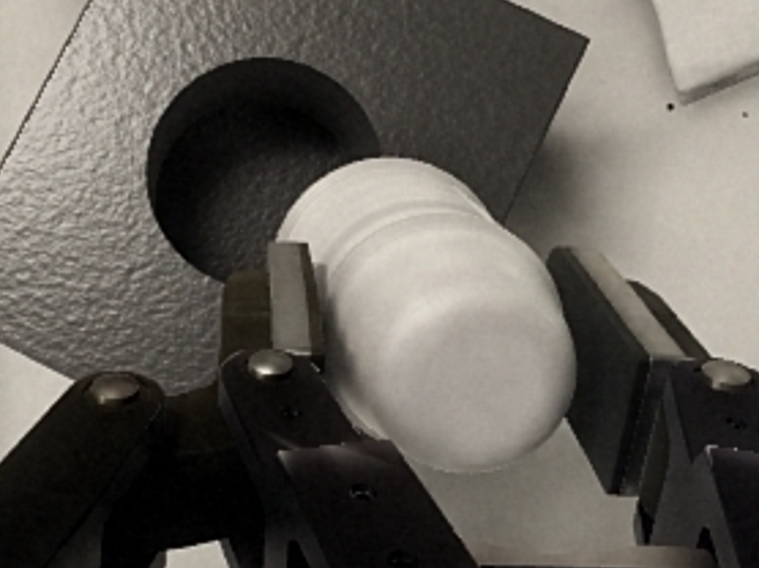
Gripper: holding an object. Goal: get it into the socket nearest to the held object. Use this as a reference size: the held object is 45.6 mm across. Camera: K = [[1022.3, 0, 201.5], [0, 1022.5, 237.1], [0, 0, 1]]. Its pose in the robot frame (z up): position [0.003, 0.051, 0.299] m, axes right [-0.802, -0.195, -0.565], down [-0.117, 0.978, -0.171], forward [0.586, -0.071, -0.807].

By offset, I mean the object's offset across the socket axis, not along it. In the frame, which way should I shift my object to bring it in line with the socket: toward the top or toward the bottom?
top
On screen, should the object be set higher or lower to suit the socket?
higher
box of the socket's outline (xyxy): [145, 57, 382, 290]
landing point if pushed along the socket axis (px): (378, 276)
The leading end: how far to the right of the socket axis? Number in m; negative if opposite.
0.0234
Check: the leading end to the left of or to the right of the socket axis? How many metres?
right, 0.0234 m
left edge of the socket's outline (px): (145, 172)
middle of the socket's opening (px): (264, 172)
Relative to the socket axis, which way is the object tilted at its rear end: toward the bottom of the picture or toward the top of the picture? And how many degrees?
down, 17°
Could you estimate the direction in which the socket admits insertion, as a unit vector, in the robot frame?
[0.56, 0.06, -0.83]
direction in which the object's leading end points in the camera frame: [0.02, -0.17, 0.99]
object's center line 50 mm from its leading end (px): (438, 337)
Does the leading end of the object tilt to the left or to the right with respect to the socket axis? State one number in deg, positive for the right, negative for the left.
0
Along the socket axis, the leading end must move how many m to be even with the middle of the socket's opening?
Unclear from nearly end-on: roughly 0.0040 to 0.0270 m. A side view would settle it.
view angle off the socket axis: 12°
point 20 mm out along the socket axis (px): (269, 151)
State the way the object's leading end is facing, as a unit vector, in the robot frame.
[0.58, -0.24, -0.78]
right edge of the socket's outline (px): (383, 171)
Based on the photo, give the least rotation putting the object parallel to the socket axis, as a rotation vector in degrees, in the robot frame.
[14, 3, 10]
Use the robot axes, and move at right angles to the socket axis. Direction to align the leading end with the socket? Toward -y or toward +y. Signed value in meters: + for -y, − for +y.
0.0170
